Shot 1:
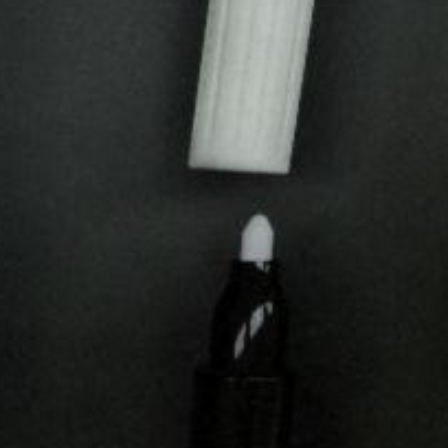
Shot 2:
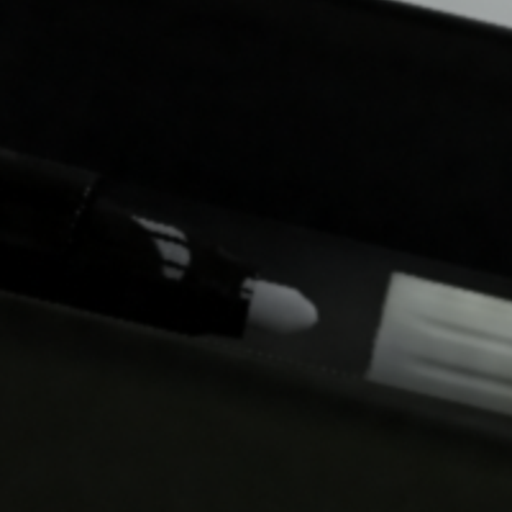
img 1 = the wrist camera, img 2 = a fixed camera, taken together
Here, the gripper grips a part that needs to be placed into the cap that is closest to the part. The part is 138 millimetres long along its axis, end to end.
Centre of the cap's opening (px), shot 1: [237, 170]
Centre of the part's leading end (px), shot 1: [259, 213]
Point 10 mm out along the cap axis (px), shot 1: [227, 246]
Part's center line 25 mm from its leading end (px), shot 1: [244, 395]
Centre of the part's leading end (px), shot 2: [317, 319]
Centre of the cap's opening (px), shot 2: [373, 343]
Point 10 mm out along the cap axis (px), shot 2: [266, 317]
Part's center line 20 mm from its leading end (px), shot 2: [95, 263]
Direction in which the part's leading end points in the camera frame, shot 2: [0.97, 0.25, 0.04]
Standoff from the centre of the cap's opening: 5.2 mm
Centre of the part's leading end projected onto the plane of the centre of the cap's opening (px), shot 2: [375, 334]
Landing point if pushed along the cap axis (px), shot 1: [265, 172]
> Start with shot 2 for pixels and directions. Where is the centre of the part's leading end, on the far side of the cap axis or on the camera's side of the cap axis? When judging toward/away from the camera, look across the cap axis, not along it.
Camera's side
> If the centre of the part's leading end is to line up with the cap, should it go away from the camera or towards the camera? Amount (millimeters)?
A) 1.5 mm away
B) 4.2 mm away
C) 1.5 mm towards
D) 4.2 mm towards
B
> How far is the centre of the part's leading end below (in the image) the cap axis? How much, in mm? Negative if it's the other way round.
-0.9
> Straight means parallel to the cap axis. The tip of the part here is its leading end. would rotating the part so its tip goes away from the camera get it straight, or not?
no
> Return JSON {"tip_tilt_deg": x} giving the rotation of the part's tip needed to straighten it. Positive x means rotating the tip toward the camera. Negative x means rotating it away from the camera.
{"tip_tilt_deg": 4.1}
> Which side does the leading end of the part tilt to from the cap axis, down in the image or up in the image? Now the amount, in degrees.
Down, 0.4°
